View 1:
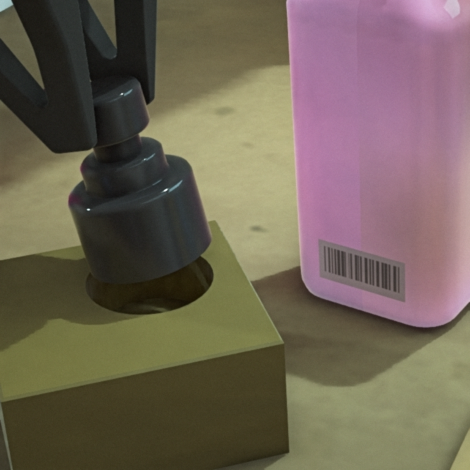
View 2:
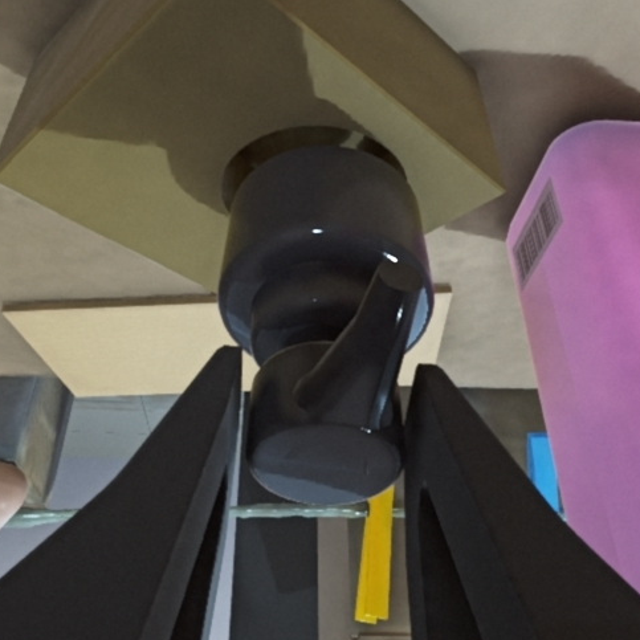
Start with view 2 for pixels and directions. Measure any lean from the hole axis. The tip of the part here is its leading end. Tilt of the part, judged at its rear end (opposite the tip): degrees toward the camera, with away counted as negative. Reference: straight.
12°
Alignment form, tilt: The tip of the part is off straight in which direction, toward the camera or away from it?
The tip is off straight by 12° away from the camera.
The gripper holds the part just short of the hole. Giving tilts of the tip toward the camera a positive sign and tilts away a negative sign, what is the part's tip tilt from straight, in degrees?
-12°
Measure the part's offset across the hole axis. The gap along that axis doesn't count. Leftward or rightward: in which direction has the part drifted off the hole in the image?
Rightward
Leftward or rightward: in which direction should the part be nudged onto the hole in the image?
Leftward
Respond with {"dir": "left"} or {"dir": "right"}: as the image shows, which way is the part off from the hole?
{"dir": "right"}
